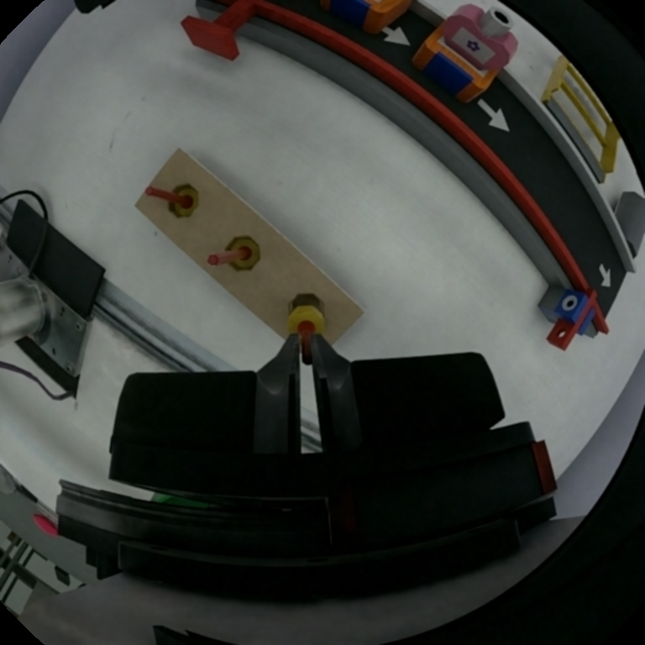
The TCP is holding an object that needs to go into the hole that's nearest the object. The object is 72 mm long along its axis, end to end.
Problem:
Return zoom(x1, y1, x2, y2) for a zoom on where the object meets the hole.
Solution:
zoom(230, 260, 330, 360)
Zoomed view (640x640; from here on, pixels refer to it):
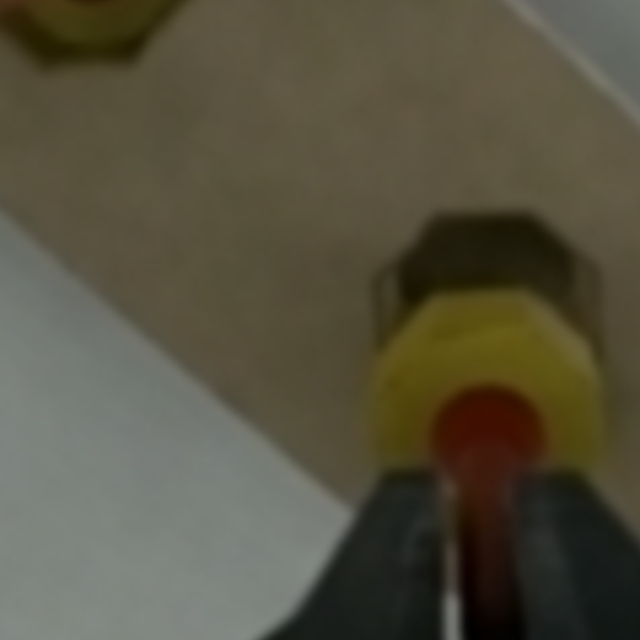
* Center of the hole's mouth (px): x=489, y=319
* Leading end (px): x=482, y=340
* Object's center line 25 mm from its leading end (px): x=487, y=420
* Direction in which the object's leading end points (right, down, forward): [-0.07, -0.33, 0.94]
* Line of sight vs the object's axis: 18°
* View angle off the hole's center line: 13°
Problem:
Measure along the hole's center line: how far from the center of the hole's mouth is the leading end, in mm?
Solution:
Can't tell exactly when looking along the axis: about 0 to 22 mm. A look from the side would settle it.
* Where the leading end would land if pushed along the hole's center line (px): x=481, y=314
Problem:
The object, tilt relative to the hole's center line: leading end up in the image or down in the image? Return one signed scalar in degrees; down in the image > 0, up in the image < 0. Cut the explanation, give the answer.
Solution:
-4
